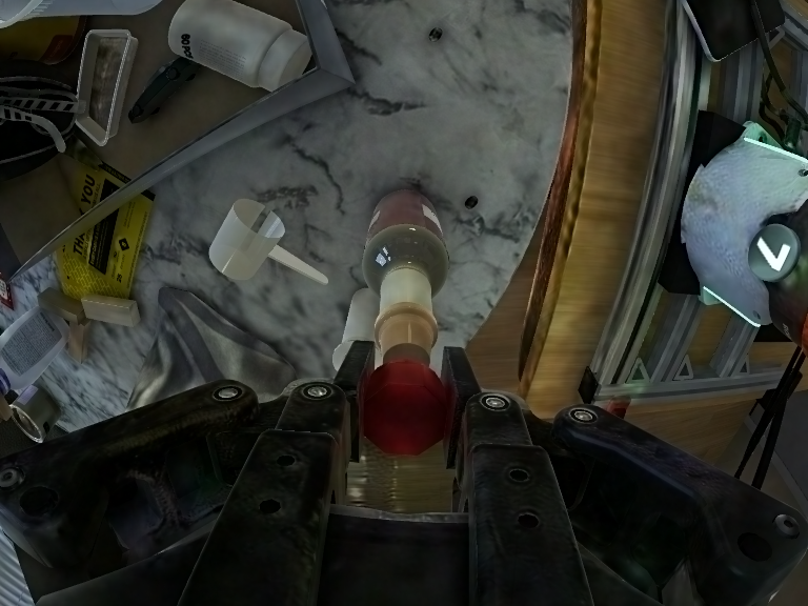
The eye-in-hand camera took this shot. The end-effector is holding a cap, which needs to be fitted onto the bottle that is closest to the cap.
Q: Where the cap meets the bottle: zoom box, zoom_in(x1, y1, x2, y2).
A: zoom_in(280, 230, 520, 470)
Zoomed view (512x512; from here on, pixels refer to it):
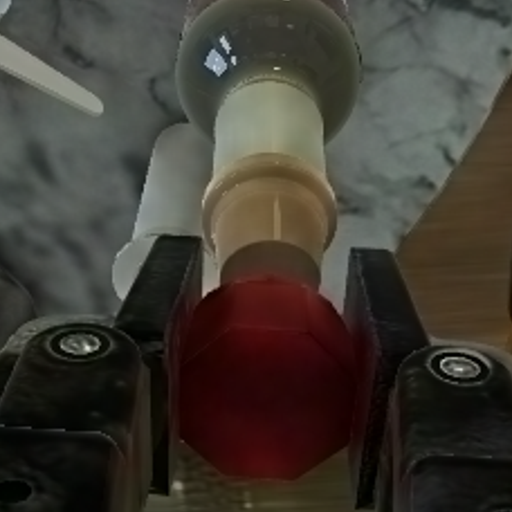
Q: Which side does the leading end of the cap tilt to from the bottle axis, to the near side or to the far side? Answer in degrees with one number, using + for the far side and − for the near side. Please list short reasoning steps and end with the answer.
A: Leading end at (265, 351)
10 mm back along its center line: (264, 389)
If it were straight, that would be at (265, 402)
The difference has a component of 12.4 px to the near side
At about 5.18 px/mm, that's 12.4 / 5.18 = 2.4 mm
Its tail end leans asin(2.4 / 10) = 14° that way, so its leading end points to the far side
Final answer: 14
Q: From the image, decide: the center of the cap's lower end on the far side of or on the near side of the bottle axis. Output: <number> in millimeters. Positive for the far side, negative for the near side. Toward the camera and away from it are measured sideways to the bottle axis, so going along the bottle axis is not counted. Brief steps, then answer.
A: Leading end at (265, 351), bottle at (269, 281)
Gap along the axis ≈ 26.5 mm
Pushed straight on, it lands at (265, 241)
Its miss has a component of 40.4 px to the near side
Scale that way ≈ 4.67 px/mm
Offset = 40.4 / 4.67 = 8.7 mm
Final answer: -8.7
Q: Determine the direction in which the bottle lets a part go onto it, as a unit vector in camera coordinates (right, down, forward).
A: [0.00, -0.49, 0.87]
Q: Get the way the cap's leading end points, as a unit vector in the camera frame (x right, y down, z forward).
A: [0.02, -0.27, 0.96]
